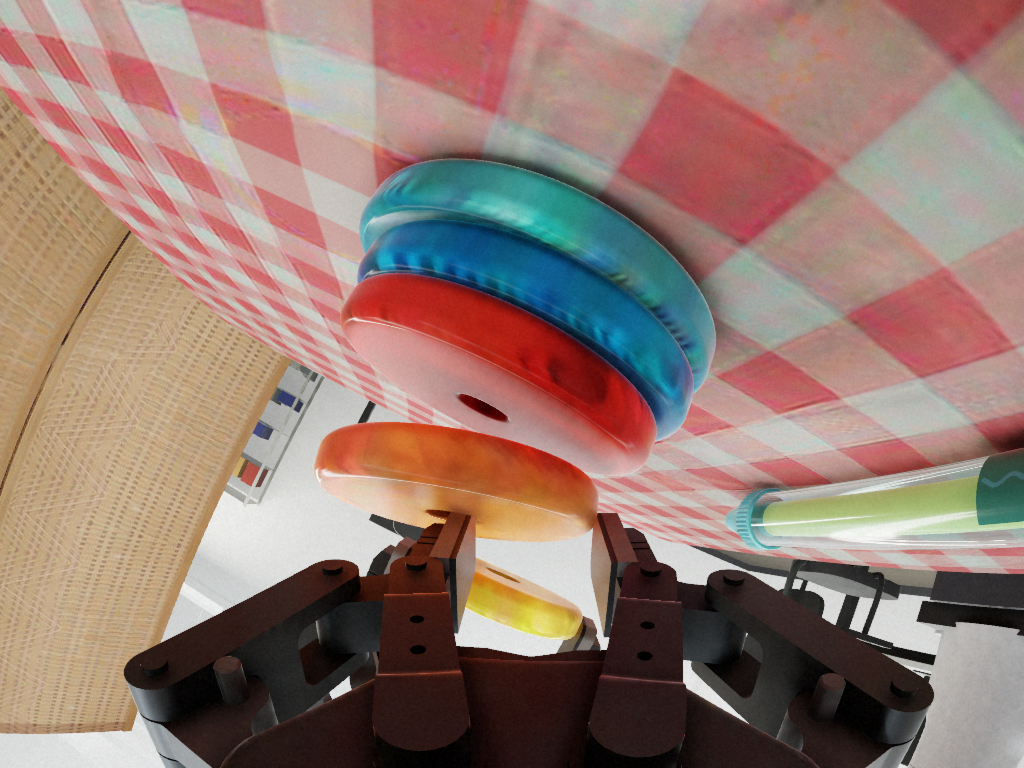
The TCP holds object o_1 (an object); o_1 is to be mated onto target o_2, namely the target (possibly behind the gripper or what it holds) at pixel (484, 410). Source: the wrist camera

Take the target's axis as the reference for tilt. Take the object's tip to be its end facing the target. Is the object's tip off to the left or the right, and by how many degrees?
The left, 15°

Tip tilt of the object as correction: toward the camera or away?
As correction, the tip should be tilted 11° toward the camera.

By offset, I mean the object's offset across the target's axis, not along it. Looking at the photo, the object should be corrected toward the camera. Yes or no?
Yes
